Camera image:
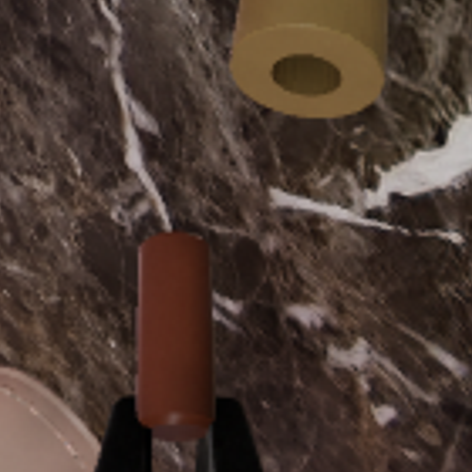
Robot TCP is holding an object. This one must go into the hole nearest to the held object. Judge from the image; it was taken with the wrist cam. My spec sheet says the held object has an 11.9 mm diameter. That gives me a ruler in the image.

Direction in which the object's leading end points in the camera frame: [0.02, -0.88, 0.47]
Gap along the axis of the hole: 35 mm
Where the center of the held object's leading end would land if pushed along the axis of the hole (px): (209, 71)
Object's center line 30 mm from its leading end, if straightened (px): (138, 422)
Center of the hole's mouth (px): (306, 76)
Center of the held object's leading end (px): (174, 245)
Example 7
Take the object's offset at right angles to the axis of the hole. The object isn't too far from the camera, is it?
Yes, it is.
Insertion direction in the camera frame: [0.21, -0.91, 0.35]
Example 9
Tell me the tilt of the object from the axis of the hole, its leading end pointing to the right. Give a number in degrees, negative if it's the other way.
-11
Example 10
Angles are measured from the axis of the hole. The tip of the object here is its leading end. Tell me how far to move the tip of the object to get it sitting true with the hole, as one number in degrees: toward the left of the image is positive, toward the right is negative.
-11°
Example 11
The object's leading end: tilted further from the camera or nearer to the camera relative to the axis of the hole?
Further
